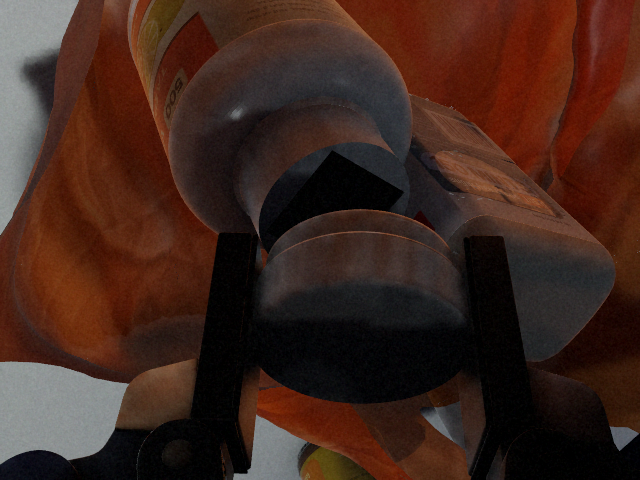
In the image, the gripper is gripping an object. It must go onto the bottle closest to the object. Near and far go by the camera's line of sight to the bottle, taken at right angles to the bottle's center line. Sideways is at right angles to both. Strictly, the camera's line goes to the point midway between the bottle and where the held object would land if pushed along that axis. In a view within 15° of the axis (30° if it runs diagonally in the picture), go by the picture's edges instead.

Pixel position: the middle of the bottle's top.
[336, 212]

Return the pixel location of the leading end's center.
[359, 275]

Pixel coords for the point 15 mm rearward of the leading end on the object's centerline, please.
[359, 341]

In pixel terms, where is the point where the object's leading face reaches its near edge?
[324, 213]

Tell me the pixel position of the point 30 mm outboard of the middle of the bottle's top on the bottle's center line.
[400, 318]

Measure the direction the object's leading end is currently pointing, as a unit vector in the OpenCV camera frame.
[0.04, -0.75, 0.66]

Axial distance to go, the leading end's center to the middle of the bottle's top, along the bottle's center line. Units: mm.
12.0 mm

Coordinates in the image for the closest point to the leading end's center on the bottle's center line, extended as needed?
[359, 250]

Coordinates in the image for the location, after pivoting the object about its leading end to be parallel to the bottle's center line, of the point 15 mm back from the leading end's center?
[392, 331]

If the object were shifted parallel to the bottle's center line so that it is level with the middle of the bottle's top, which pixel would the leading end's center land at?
[337, 236]

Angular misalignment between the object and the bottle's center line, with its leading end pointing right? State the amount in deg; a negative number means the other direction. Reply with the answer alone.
23

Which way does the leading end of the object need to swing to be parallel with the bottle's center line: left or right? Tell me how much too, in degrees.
Left, 23°

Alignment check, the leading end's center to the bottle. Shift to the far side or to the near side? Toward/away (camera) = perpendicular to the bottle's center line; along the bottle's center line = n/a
Near side

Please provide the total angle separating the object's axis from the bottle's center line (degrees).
23°
